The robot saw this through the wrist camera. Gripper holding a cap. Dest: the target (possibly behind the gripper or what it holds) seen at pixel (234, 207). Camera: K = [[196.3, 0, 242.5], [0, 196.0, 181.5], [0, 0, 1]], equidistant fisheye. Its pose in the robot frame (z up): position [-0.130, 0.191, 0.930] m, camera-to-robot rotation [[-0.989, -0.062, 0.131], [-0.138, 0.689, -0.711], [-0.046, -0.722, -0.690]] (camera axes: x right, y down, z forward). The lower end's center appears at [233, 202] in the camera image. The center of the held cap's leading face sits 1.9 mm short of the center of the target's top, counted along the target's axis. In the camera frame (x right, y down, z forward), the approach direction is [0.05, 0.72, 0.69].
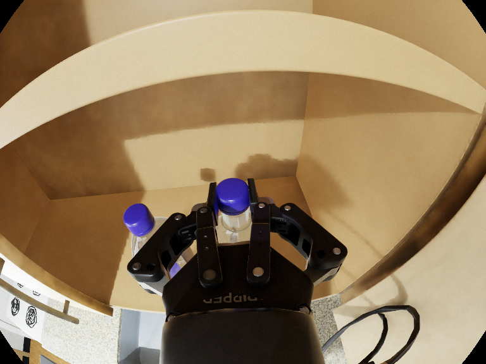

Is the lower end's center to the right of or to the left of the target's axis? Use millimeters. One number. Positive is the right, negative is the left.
-0.6
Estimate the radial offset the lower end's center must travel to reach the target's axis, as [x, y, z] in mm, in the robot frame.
[-1.7, 4.2, 0.0]
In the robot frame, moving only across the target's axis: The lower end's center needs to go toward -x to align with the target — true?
Yes
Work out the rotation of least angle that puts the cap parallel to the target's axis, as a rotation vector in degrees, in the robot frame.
[0, 0, 0]
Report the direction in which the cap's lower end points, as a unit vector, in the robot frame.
[-0.01, 0.01, -1.00]
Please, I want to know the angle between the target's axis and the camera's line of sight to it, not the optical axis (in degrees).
39.1 degrees
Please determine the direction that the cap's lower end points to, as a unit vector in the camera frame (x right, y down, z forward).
[0.05, 0.73, 0.68]
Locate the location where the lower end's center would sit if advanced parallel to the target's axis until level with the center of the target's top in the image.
[233, 203]
